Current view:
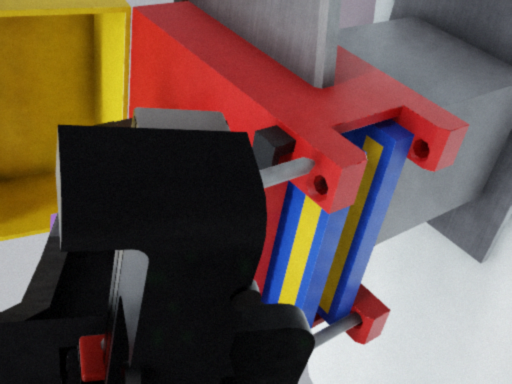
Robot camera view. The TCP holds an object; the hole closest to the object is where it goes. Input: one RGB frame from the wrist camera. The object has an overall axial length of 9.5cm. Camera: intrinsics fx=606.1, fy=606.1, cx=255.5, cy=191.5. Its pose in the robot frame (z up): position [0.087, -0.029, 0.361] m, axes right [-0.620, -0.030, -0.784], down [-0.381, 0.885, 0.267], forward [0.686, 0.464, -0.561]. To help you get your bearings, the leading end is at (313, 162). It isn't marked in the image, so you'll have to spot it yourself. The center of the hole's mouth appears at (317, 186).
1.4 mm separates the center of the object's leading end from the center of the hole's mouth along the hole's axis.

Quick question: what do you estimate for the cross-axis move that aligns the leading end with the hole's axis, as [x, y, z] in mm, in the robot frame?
[-1.4, 9.4, 0.0]

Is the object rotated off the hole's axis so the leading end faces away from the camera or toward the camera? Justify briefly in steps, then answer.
Leading end at (313, 162)
20 mm back along its center line: (272, 175)
If it were straight, that would be at (270, 176)
The difference has a component of 2.5 px toward the camera
At about 1.74 px/mm, that's 2.5 / 1.74 = 1.4 mm
Its back end leans asin(1.4 / 20) = 4° that way, so its leading end points away from the camera
So: Away

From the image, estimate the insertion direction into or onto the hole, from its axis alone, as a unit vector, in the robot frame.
[0.00, 0.00, -1.00]

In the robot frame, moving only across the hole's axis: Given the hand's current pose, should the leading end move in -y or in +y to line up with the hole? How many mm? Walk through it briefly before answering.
Move down in the image ≈ 8.5 mm, along [-0.57, 0.82, 0.00]
Move away from the camera ≈ 4.2 mm, along [0.82, 0.57, 0.00]
y: 8.5 × 0.82 + 4.2 × 0.57 = 9.4 mm
So: +y, 9.4 mm

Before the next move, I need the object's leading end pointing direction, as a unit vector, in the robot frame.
[0.06, 0.04, -1.00]

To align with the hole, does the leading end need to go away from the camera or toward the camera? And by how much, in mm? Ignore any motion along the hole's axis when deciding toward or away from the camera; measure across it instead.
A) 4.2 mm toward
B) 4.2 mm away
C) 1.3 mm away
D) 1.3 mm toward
B

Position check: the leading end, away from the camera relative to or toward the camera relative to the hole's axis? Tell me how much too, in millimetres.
Toward, 4.2 mm

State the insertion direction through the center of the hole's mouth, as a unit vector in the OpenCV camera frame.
[0.78, -0.27, 0.56]

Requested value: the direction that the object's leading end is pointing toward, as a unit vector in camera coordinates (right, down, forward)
[0.75, -0.25, 0.62]

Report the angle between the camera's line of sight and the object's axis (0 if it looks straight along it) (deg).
46 degrees

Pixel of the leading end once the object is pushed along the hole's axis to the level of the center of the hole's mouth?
(316, 161)
